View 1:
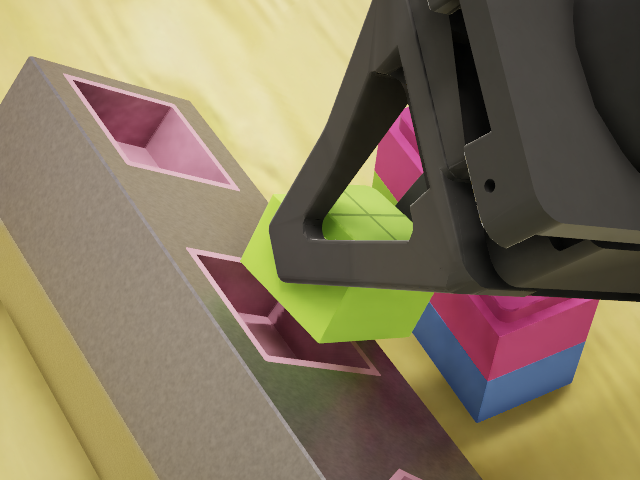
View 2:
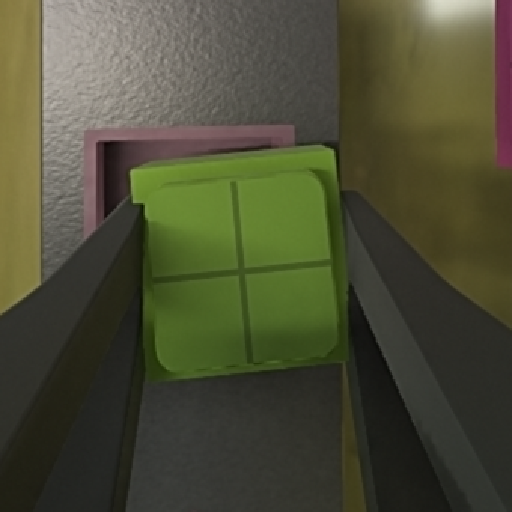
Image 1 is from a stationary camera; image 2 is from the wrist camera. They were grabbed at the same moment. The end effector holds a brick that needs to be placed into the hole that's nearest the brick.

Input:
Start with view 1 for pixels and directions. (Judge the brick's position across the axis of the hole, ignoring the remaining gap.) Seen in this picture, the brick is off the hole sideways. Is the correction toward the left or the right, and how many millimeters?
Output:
Toward the left, 6.1 mm

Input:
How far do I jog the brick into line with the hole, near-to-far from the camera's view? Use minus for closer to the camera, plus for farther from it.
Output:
-6.7 mm

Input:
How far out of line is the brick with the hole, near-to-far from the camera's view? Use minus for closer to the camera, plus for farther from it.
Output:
+6.7 mm

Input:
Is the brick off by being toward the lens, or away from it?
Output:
Away from the lens, 6.7 mm.

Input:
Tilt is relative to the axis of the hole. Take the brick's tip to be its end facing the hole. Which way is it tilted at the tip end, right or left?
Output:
right

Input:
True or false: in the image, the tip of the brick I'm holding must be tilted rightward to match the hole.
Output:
False

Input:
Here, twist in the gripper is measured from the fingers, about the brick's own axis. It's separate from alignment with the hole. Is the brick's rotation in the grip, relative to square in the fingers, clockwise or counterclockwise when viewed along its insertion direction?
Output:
Counterclockwise

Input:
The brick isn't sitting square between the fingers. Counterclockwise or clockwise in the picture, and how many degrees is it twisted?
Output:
Counterclockwise, 5°

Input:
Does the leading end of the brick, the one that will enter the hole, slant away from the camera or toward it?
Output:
away

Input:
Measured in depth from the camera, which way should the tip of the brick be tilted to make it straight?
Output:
Toward the camera

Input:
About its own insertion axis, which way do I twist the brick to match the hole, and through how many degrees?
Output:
Clockwise, through 5 degrees.
